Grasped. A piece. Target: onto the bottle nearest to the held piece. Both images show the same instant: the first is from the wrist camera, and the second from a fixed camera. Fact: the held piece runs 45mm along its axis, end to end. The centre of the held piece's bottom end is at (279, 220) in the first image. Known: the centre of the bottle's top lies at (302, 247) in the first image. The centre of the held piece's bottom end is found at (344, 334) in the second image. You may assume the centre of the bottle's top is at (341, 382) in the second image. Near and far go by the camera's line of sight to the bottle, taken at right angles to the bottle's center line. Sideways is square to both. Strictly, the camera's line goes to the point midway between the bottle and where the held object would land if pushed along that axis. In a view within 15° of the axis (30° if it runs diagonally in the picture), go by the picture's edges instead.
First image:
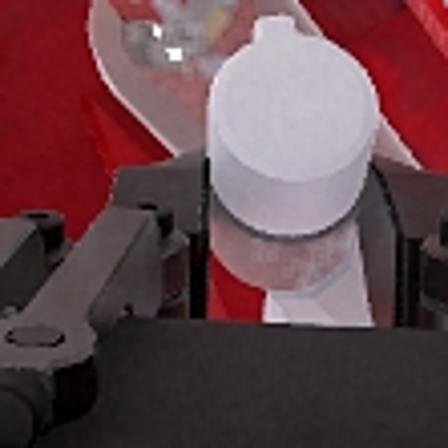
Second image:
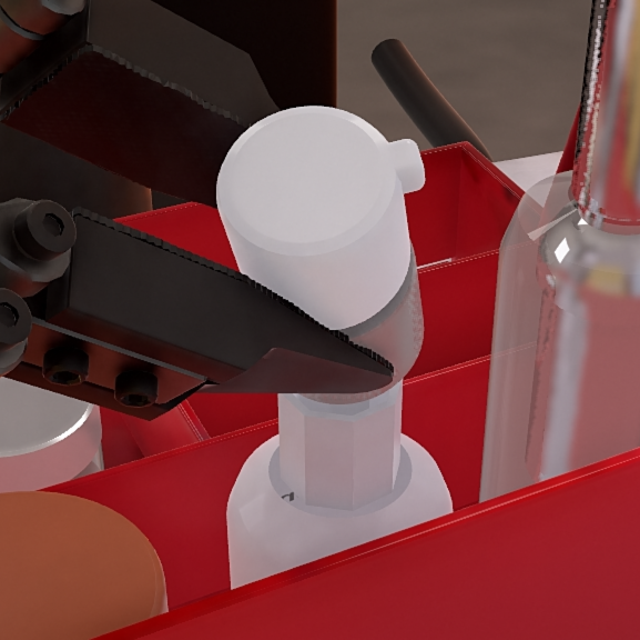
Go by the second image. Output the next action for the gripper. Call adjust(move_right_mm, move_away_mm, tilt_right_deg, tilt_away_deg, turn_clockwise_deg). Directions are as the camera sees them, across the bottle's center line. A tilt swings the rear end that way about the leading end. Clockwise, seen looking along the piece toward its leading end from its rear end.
adjust(-0.5, -0.2, 6, 27, 0)
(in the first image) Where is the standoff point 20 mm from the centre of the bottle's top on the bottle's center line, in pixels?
(252, 193)
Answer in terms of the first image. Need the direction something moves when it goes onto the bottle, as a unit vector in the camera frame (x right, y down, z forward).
[0.49, 0.56, 0.67]
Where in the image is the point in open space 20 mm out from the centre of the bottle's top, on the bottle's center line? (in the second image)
(341, 277)
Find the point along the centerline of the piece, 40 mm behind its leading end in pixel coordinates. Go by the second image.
(311, 197)
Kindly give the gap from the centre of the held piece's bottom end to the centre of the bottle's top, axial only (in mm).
9 mm
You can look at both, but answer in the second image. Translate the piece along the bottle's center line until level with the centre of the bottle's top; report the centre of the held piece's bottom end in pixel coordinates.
(344, 381)
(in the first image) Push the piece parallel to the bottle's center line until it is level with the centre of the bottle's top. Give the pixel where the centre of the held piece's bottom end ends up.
(301, 244)
